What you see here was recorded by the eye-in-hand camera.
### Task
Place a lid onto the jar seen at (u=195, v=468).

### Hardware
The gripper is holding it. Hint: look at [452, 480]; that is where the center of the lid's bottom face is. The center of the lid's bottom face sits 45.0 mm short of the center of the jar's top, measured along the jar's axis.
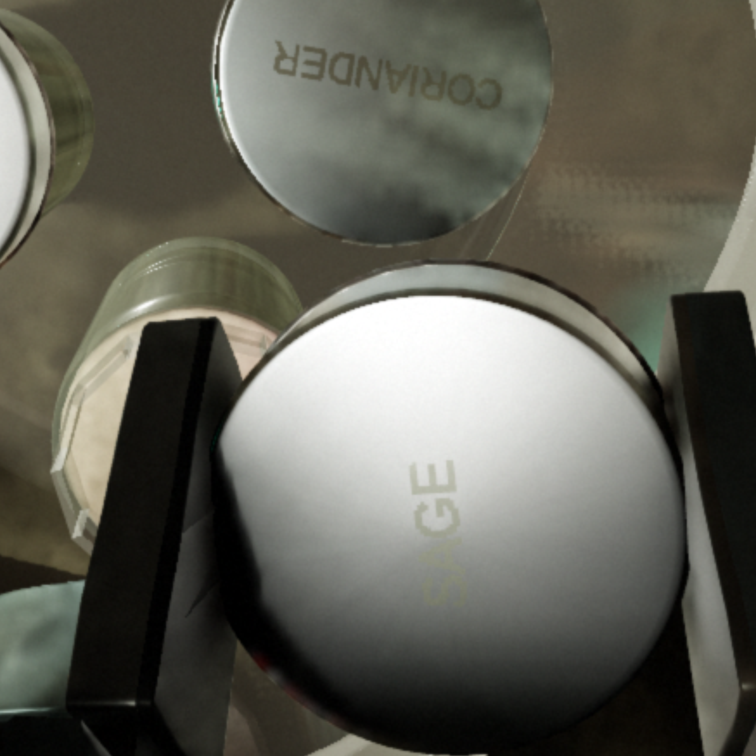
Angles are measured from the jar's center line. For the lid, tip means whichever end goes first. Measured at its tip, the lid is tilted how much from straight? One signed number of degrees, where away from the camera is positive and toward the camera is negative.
+4°
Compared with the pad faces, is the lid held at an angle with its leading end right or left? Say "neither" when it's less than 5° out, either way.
neither
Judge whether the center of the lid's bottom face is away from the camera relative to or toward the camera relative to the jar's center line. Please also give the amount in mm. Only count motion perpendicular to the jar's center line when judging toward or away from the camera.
8 mm toward
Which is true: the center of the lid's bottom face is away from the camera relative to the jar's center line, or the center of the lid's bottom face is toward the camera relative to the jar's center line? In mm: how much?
8 mm toward
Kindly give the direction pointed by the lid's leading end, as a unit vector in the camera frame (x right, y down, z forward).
[0.12, -0.19, 0.97]
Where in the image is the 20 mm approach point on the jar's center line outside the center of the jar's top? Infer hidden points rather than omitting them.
[192, 523]
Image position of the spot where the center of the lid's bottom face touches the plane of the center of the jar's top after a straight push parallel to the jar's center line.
[388, 369]
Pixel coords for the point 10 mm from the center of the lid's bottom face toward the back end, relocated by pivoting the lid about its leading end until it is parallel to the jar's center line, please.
[473, 517]
